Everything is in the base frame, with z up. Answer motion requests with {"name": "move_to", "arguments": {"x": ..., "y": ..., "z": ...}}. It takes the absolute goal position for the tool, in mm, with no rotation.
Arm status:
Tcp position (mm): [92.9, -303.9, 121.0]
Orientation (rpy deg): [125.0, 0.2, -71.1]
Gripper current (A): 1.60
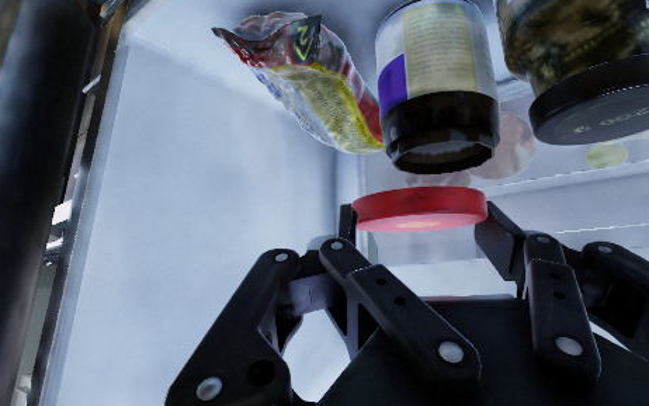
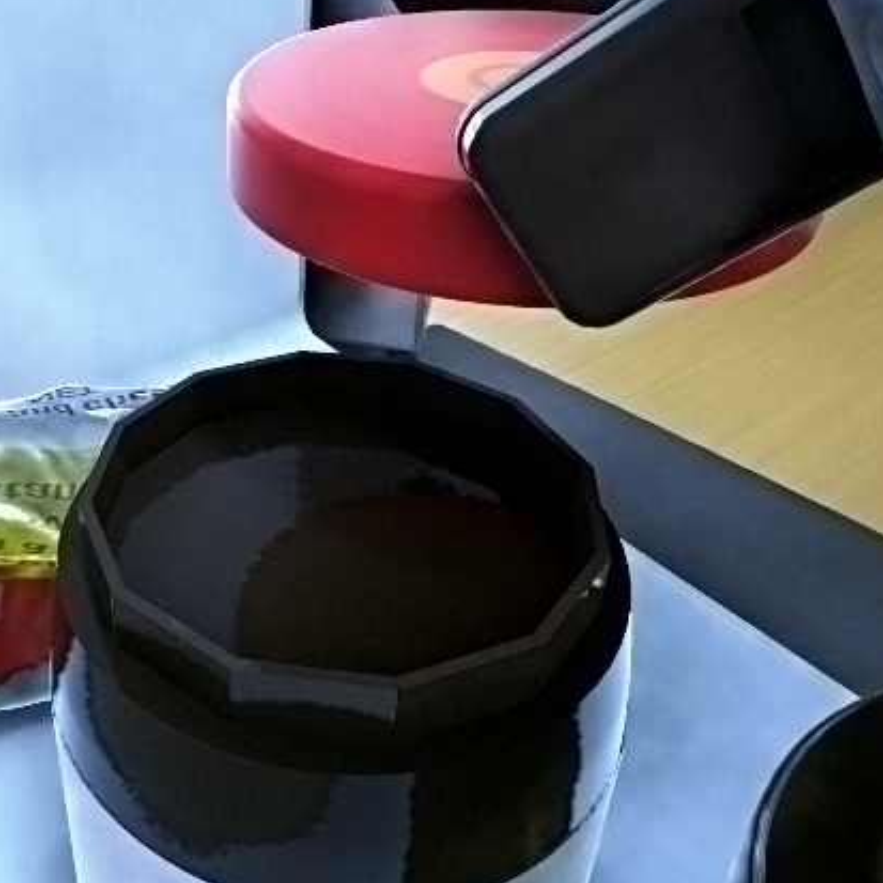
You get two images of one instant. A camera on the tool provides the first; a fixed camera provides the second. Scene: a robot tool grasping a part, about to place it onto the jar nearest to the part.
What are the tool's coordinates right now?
[92.9, -303.9, 121.0]
